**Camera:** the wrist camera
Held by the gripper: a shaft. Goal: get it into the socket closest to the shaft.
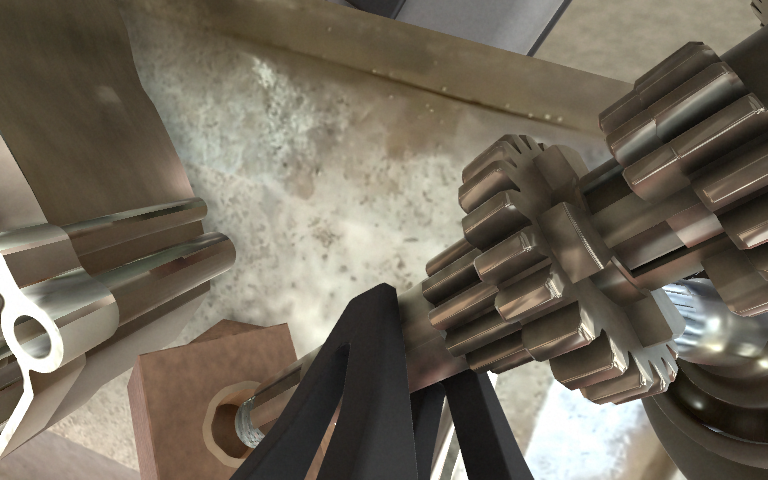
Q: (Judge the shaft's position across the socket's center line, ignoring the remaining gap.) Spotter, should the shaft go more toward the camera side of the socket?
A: Yes
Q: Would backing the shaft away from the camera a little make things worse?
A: Yes
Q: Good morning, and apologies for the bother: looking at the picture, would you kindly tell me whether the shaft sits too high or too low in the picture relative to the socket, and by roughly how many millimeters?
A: Too low, by 1.8 mm
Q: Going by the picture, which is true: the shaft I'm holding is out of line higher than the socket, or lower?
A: lower
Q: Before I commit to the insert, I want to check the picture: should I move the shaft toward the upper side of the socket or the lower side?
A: Move it toward the upper side in the picture.
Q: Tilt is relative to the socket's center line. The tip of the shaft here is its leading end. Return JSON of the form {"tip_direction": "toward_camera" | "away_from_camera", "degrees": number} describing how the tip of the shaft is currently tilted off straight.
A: {"tip_direction": "toward_camera", "degrees": 11}
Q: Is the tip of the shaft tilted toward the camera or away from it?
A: toward
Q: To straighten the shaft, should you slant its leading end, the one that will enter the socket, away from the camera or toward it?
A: away
